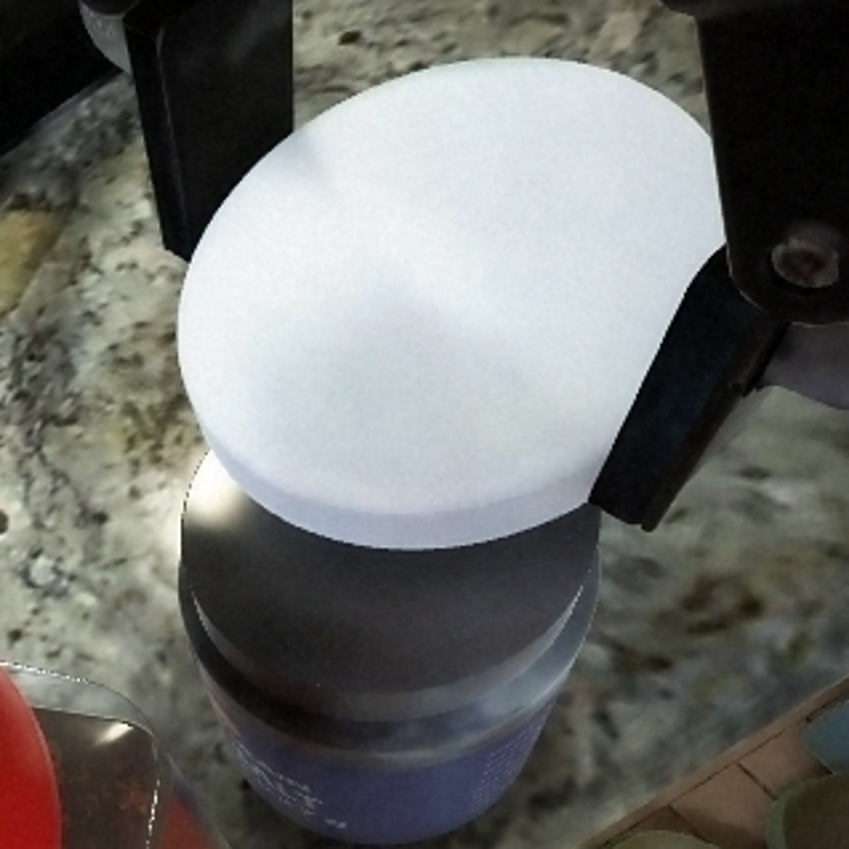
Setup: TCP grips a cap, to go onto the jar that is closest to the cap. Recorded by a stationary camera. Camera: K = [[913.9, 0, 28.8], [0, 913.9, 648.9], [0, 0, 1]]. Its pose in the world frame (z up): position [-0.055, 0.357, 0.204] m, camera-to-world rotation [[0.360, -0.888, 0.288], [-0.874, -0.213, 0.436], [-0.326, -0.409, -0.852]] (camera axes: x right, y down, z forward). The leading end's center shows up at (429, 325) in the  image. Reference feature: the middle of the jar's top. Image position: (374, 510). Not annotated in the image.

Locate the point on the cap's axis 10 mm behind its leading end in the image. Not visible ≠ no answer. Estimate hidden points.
(428, 279)

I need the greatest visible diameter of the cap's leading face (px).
544

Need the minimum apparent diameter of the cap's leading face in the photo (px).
415

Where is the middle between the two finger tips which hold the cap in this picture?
(420, 351)

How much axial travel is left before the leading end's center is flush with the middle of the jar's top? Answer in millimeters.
17.6 mm

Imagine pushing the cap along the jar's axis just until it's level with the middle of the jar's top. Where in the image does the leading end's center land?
(423, 407)

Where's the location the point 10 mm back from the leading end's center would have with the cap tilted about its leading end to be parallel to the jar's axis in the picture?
(433, 269)

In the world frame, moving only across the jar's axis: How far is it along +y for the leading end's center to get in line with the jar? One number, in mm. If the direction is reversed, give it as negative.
2.6

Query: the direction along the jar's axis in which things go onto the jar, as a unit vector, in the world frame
[0.00, 0.00, -1.00]

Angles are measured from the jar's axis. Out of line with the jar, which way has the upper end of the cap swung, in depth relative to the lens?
Toward the lens

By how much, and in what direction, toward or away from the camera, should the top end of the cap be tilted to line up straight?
9° away from the camera

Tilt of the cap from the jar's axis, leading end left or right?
Right

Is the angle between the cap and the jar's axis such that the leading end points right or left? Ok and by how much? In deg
3 degrees right

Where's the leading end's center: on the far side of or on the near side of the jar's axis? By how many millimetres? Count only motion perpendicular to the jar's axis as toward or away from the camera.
18.2 mm to the far side

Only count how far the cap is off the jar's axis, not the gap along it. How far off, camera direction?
18.2 mm too far from the camera.

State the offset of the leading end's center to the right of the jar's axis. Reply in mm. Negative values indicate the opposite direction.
6.4

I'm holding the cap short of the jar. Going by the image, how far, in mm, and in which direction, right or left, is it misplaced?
6.4 mm, right

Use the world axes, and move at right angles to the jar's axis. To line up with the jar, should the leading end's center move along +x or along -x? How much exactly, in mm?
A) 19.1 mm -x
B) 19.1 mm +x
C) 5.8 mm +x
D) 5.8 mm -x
A
